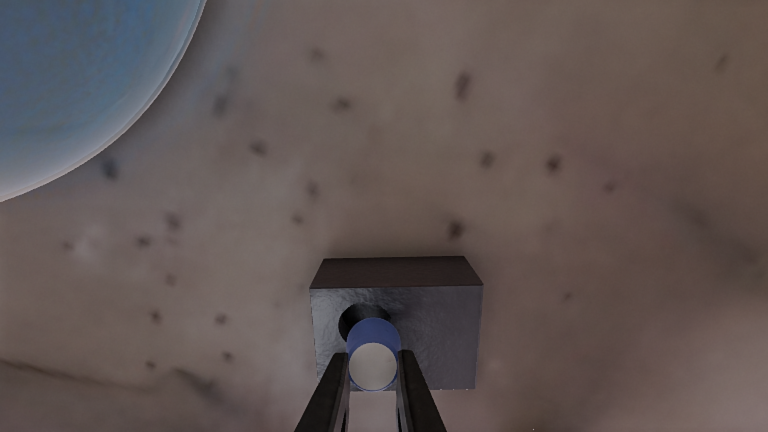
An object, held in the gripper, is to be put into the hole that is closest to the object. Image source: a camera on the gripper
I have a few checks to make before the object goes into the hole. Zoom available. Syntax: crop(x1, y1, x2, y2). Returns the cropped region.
crop(250, 270, 400, 420)
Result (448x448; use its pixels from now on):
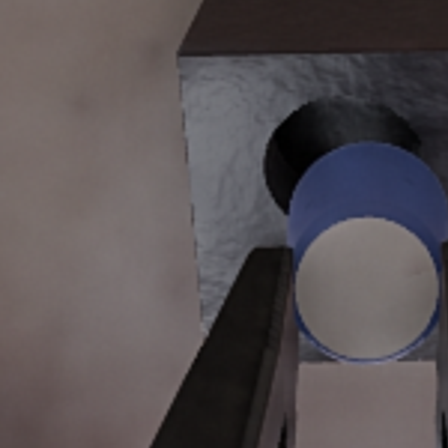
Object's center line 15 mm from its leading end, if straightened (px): (364, 316)
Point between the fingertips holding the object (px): (368, 275)
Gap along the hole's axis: 7.1 mm
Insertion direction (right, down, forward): [0.00, -0.25, 0.97]
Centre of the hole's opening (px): (344, 168)
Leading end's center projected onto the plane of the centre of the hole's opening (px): (370, 183)
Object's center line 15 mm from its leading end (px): (366, 285)
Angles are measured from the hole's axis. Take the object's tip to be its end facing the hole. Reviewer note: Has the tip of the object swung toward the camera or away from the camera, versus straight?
The tip has swung 14° away from the camera.
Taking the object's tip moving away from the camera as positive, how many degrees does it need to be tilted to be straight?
-14°
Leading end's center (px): (369, 220)
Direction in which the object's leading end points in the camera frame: [-0.02, -0.02, 1.00]
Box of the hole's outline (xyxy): [263, 96, 425, 237]
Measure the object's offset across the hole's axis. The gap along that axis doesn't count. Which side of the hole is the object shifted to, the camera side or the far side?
The far side, 2.0 mm.
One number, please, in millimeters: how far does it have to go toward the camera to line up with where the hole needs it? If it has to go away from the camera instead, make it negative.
+2.0 mm
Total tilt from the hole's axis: 14 deg
